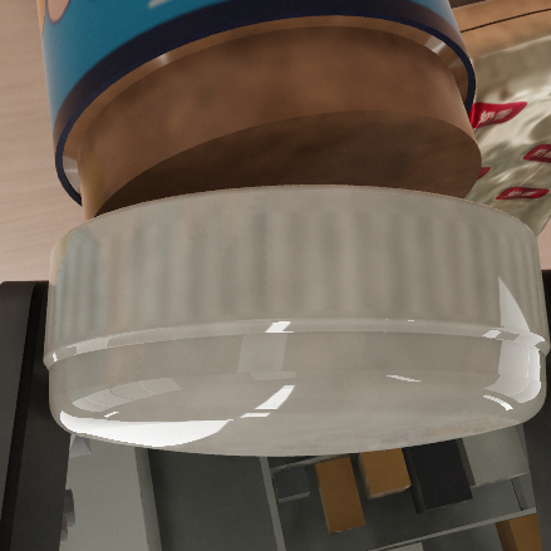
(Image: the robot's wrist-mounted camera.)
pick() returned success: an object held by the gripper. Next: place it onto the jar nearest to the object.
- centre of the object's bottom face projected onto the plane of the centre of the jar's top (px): [283, 212]
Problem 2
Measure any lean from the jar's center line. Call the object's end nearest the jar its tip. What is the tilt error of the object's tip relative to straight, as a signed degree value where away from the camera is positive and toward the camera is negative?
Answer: -5°
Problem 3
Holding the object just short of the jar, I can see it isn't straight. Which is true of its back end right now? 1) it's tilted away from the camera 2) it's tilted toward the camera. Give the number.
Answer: 1
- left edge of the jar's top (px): [94, 264]
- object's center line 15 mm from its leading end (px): [297, 364]
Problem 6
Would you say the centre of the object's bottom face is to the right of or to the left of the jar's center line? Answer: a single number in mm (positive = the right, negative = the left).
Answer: -0.7
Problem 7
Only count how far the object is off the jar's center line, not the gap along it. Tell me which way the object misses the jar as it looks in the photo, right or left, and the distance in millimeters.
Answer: Left, 0.7 millimeters
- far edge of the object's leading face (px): [309, 307]
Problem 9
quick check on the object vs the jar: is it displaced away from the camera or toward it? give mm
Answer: toward the camera, 2.9 mm
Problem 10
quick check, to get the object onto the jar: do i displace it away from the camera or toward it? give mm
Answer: away from the camera, 2.9 mm
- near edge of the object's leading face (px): [270, 183]
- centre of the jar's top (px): [289, 218]
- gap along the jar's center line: 8.5 mm
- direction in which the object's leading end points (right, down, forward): [-0.03, -0.95, 0.31]
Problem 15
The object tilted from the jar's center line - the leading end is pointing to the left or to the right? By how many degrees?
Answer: 12° right
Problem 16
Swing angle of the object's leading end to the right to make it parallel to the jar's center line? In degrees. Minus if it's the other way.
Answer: -12
